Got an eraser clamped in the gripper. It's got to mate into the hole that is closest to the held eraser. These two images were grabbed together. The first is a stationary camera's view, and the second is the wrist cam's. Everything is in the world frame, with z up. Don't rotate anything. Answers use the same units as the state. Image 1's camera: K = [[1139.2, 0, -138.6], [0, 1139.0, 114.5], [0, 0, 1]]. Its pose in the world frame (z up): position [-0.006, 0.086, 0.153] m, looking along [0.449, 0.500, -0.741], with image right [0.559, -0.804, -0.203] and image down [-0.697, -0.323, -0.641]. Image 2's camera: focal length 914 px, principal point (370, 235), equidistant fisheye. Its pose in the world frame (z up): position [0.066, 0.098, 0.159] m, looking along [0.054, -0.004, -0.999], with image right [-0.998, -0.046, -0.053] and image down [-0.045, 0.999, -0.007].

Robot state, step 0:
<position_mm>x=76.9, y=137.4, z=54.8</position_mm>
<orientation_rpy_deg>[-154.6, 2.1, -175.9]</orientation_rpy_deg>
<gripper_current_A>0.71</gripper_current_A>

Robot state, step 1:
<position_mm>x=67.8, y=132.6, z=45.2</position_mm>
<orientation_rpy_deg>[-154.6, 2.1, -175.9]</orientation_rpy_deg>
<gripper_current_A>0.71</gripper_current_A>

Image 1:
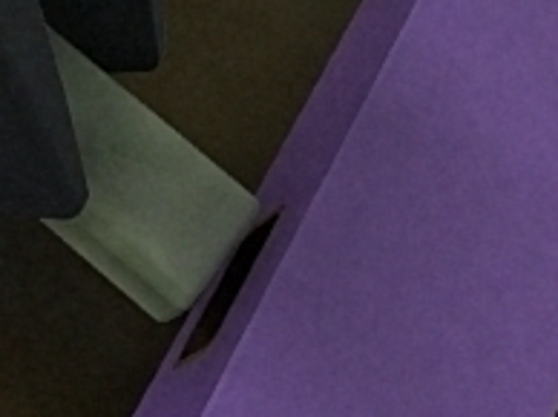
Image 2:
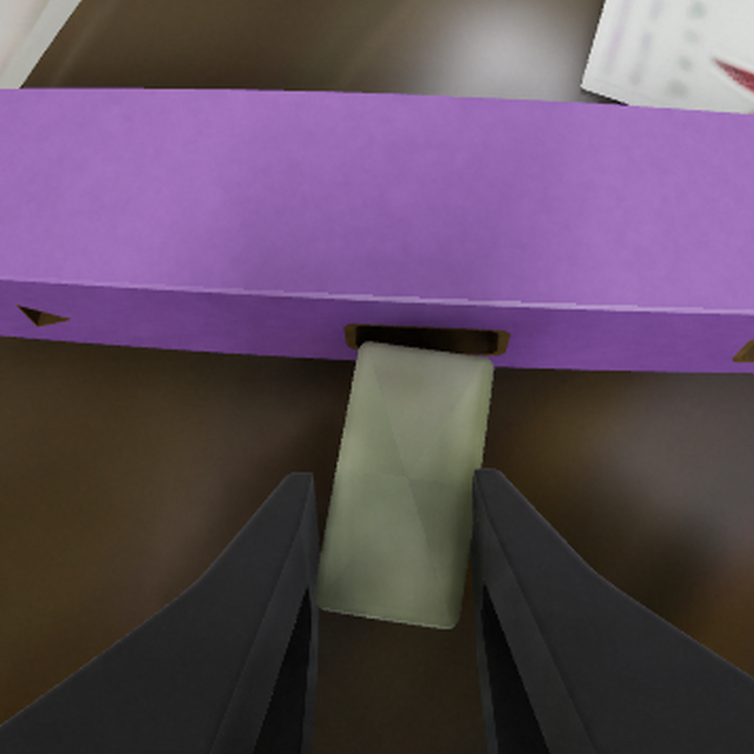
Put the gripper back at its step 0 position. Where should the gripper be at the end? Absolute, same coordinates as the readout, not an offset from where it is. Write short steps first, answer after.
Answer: Now at x=67.8, y=132.6, z=45.2
Move by x=9.1, y=4.8, z=9.6
x: 67.8 + 9.1 = 76.9
y: 132.6 + 4.8 = 137.4
z: 45.2 + 9.6 = 54.8
So: x=76.9, y=137.4, z=54.8
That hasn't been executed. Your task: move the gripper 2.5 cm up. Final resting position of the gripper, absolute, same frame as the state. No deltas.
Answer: x=67.8, y=132.6, z=70.2
